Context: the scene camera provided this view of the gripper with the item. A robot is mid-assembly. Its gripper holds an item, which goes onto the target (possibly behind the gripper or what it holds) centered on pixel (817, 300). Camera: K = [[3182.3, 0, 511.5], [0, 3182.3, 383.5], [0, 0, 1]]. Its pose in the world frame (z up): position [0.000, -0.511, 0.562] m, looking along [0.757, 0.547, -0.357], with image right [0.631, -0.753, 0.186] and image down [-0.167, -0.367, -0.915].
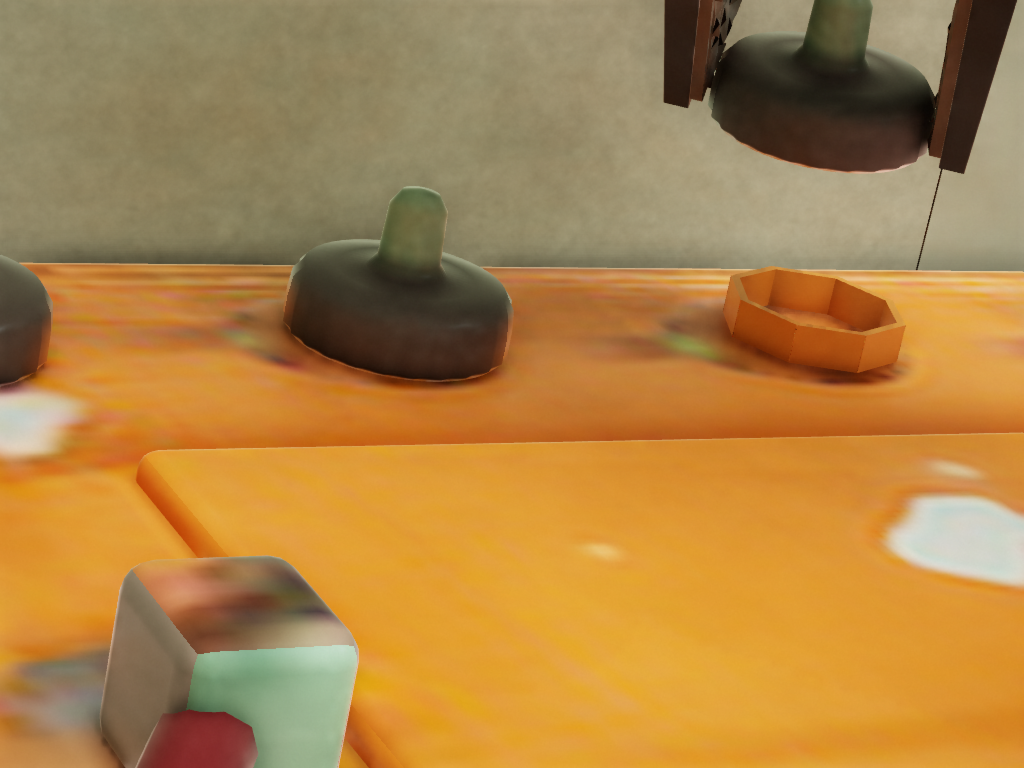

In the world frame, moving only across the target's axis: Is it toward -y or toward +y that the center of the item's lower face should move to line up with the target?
+y
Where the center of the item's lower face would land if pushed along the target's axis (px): (773, 316)
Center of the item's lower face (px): (817, 129)
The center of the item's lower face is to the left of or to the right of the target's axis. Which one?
Left
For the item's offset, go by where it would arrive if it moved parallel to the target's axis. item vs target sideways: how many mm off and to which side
6.5 mm, left
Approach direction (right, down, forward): [-0.19, 0.92, 0.36]
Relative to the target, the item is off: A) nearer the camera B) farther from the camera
A
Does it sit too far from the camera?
No.
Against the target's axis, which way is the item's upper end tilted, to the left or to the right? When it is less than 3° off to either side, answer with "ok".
ok
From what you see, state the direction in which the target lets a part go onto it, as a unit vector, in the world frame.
[0.00, 0.00, -1.00]
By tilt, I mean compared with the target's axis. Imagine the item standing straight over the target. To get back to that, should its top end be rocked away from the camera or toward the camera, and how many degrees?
Away from the camera, 6 degrees.
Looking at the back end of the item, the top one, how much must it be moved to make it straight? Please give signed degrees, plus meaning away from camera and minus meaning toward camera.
+6°
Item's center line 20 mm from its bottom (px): (841, 12)
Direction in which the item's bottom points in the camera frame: [-0.15, 0.88, 0.45]
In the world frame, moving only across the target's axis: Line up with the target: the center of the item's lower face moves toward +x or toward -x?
+x
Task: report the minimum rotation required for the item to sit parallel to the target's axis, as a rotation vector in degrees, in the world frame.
[-2, 5, 0]
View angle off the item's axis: 69°
